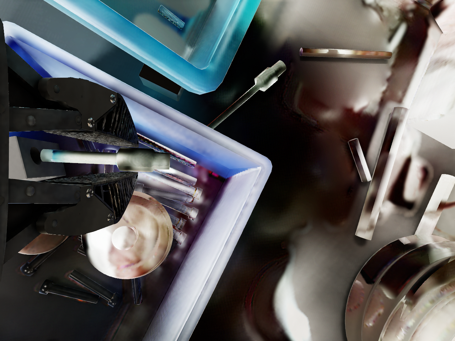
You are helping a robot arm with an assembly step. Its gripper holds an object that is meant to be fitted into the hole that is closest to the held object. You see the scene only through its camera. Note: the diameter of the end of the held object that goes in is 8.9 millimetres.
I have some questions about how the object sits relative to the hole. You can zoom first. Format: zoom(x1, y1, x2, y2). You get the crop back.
zoom(0, 110, 100, 210)
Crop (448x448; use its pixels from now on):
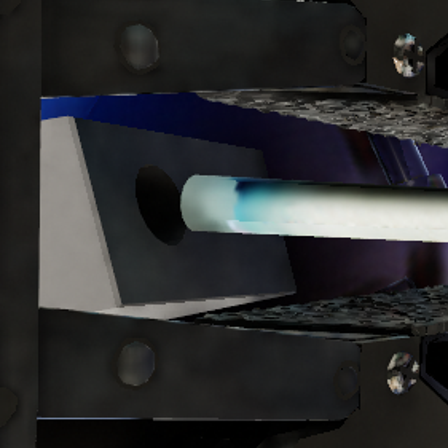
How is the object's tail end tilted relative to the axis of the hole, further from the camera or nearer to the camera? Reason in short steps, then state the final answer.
If it were straight, the object would be seen about 65° from end-on
It's seen about 63° from end-on
Its tail end leans 65 - 63 = 2° nearer to the camera, so its leading end points further from the camera
Final answer: nearer
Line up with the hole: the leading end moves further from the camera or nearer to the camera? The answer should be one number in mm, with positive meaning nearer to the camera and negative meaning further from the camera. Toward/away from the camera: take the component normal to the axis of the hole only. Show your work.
Leading end at (196, 203), hole at (161, 204)
Gap along the axis ≈ 6.0 mm
Pushed straight in, it lands at (155, 210)
Its miss has a component of 7.8 px nearer to the camera
Scale that way ≈ 3.41 px/mm
Offset = 7.8 / 3.41 = 2.3 mm
Final answer: -2.3
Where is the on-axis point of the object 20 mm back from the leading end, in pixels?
(331, 209)
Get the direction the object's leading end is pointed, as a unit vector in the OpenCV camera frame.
[-0.99, -0.04, -0.16]
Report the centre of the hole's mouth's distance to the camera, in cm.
23.1 cm
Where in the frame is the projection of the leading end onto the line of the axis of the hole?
(201, 197)
